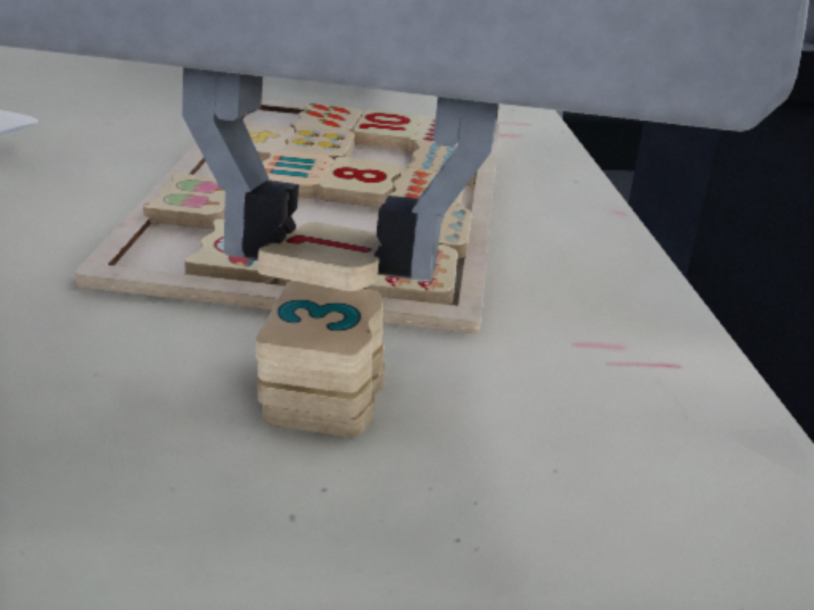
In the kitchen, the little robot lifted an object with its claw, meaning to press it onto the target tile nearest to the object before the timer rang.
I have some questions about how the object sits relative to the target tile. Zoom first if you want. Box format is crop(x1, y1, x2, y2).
crop(190, 170, 470, 450)
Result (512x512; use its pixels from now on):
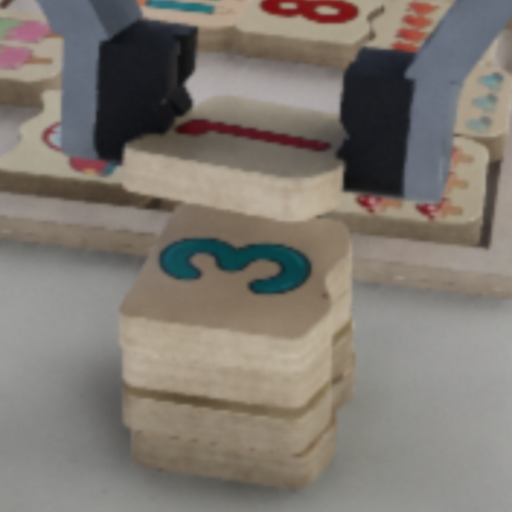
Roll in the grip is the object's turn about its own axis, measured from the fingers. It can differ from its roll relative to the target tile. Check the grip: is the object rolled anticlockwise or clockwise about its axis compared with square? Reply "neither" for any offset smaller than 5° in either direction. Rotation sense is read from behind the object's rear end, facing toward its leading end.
clockwise
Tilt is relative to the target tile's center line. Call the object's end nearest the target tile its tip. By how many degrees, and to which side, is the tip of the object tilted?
2° to the left
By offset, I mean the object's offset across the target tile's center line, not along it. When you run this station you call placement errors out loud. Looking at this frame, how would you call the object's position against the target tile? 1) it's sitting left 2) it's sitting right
2
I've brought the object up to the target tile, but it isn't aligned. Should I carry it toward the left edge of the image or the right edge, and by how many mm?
The left edge, 1.9 mm
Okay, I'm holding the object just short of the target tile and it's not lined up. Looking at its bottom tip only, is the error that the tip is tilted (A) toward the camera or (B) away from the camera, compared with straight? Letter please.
A
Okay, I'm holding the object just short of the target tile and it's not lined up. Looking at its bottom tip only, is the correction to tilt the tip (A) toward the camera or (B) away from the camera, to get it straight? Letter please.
B
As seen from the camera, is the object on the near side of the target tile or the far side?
far
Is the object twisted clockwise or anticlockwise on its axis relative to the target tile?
clockwise
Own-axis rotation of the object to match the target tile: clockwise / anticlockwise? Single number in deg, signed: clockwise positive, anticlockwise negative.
-9
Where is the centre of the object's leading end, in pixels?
[261, 175]
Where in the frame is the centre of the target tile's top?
[244, 265]
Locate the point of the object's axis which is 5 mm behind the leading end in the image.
[264, 140]
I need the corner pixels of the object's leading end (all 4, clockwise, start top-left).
[114, 189], [215, 130], [393, 162], [314, 227]
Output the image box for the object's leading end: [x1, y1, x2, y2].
[114, 130, 393, 227]
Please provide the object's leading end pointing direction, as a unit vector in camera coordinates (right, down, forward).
[-0.10, 0.94, 0.32]
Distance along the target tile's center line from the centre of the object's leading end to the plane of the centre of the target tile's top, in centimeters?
1.39 cm
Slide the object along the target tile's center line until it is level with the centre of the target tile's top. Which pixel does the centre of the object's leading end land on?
[258, 261]
